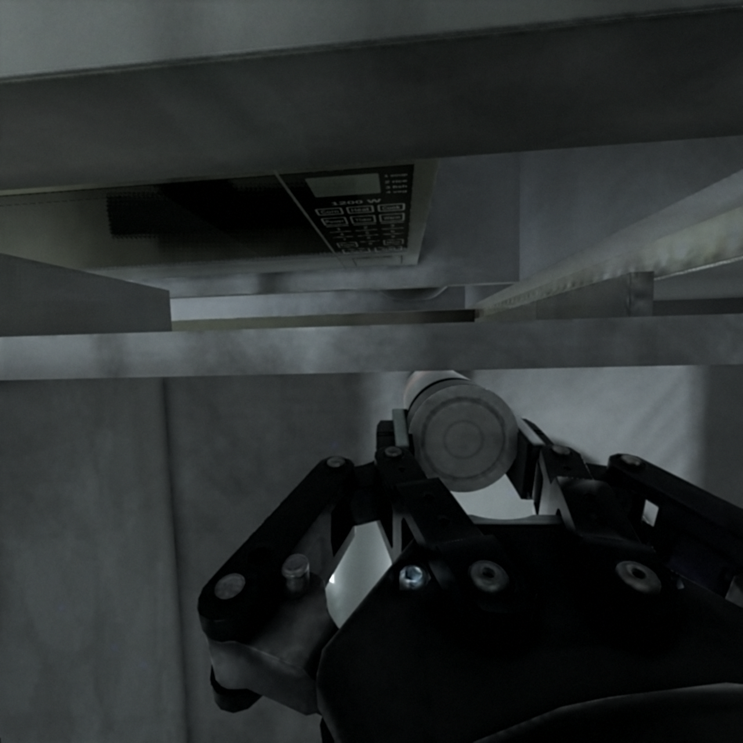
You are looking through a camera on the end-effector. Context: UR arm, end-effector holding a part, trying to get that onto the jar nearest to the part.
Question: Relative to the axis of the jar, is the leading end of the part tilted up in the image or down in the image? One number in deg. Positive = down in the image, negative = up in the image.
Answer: -3
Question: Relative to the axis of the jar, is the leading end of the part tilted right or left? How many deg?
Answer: 3° left
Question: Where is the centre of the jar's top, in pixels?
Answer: [453, 425]
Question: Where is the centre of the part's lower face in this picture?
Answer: [456, 429]
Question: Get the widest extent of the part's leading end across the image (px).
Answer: 102
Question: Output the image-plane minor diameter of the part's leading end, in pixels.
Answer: 98
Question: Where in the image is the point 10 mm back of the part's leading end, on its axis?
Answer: [461, 437]
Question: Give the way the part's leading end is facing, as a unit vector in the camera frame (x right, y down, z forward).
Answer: [0.02, -0.13, 0.99]
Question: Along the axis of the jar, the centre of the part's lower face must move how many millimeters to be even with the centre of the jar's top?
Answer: Can't tell exactly when looking along the axis: probably 0 to 12 mm. A side view would settle it.
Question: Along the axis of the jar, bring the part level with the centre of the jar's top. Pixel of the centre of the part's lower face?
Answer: [453, 425]
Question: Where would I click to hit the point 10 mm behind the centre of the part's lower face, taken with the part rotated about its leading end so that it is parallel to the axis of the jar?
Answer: [460, 436]
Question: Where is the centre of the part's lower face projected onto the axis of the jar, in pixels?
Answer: [456, 430]
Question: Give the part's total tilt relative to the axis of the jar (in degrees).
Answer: 4
